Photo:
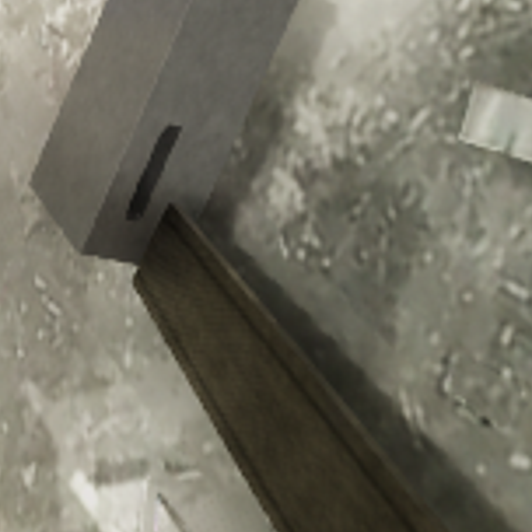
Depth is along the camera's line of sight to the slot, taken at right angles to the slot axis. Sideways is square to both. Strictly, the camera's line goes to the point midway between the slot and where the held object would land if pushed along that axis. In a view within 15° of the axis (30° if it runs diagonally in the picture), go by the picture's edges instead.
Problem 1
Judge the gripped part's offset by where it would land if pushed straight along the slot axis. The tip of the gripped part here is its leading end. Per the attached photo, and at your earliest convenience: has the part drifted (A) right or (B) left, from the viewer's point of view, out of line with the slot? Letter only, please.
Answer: B

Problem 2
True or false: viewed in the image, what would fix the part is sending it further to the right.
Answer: True

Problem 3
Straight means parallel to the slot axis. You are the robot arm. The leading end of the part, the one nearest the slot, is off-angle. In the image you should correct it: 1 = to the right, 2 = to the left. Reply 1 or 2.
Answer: 2

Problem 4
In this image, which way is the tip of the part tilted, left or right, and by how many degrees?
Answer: Right, 3 degrees

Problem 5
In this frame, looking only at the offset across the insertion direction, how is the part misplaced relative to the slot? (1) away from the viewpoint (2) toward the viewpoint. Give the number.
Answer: 1

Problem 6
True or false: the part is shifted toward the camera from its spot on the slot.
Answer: False

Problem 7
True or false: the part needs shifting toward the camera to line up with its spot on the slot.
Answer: True
